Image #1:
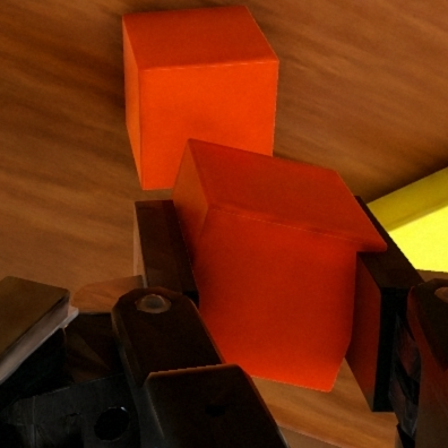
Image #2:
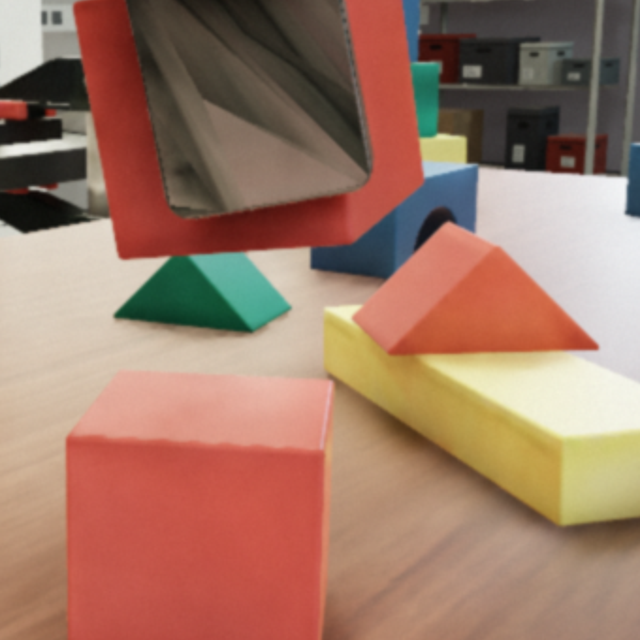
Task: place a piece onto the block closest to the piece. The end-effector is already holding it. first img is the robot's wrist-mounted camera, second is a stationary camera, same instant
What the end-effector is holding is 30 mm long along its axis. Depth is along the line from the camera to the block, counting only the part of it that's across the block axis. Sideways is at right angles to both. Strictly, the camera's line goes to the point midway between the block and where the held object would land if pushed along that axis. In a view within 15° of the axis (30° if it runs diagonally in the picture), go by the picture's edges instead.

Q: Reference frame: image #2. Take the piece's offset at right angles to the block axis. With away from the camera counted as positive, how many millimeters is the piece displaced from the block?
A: 1 mm

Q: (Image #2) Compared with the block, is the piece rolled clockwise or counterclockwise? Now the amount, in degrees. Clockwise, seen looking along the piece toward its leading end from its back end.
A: clockwise, 17°

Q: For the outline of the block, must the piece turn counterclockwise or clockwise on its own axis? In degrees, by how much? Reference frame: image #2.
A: counterclockwise, 17°

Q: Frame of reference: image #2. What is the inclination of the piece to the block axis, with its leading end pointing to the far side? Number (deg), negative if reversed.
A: 2

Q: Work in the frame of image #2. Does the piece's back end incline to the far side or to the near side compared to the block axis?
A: near side

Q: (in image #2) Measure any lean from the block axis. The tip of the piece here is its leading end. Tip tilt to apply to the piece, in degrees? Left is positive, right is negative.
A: +10°

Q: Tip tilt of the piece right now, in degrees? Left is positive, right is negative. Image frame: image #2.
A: -10°
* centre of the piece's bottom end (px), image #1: [240, 220]
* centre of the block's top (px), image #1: [208, 127]
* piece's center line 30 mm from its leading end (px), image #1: [272, 302]
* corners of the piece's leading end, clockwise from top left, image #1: [187, 136], [338, 169], [290, 299], [147, 268]
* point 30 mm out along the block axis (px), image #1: [239, 208]
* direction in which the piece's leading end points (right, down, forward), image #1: [0.03, -0.34, 0.94]
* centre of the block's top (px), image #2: [208, 404]
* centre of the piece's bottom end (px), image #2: [276, 221]
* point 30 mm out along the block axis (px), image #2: [208, 164]
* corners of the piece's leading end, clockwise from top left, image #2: [116, 261], [217, 203], [426, 184], [353, 246]
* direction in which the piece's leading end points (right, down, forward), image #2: [0.19, 0.96, 0.21]
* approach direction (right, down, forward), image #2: [0.02, 0.98, 0.20]
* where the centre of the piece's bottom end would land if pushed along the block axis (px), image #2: [274, 402]
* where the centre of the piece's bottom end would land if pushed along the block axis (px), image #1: [217, 158]
